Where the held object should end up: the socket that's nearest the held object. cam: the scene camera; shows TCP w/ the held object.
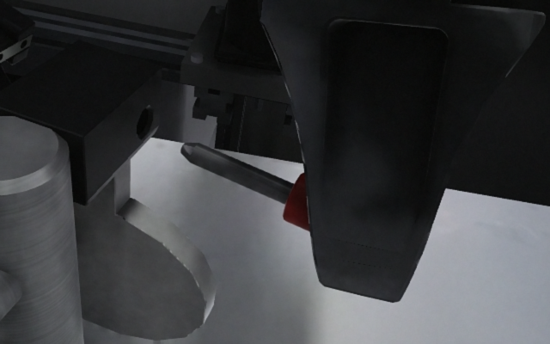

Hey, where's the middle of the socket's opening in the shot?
(143,122)
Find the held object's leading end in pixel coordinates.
(182,147)
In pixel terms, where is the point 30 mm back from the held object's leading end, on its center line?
(279,189)
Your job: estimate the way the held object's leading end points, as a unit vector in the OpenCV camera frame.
[-0.90, -0.39, 0.19]
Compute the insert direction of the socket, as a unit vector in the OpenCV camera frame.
[-0.94, -0.32, 0.15]
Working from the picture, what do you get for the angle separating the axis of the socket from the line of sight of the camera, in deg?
68 deg
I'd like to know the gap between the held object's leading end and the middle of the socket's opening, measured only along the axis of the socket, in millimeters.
9 mm
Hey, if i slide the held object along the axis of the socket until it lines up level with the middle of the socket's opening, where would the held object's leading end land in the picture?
(152,137)
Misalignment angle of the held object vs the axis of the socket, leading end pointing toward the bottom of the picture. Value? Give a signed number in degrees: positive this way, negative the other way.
-4
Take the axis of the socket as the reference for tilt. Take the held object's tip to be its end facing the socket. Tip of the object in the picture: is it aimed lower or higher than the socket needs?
higher
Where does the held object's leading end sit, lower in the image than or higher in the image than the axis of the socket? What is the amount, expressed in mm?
Lower, 3 mm
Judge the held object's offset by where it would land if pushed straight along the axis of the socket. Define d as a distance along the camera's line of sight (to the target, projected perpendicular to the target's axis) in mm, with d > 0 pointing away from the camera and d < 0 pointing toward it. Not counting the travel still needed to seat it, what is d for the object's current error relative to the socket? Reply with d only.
9
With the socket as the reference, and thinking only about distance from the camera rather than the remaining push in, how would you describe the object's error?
Further from the camera than the target
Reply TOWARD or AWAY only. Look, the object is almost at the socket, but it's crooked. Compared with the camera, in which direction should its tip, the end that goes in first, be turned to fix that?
TOWARD
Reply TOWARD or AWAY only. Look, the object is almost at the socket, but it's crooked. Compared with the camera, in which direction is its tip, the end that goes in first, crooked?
AWAY
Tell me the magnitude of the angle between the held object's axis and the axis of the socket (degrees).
5 deg
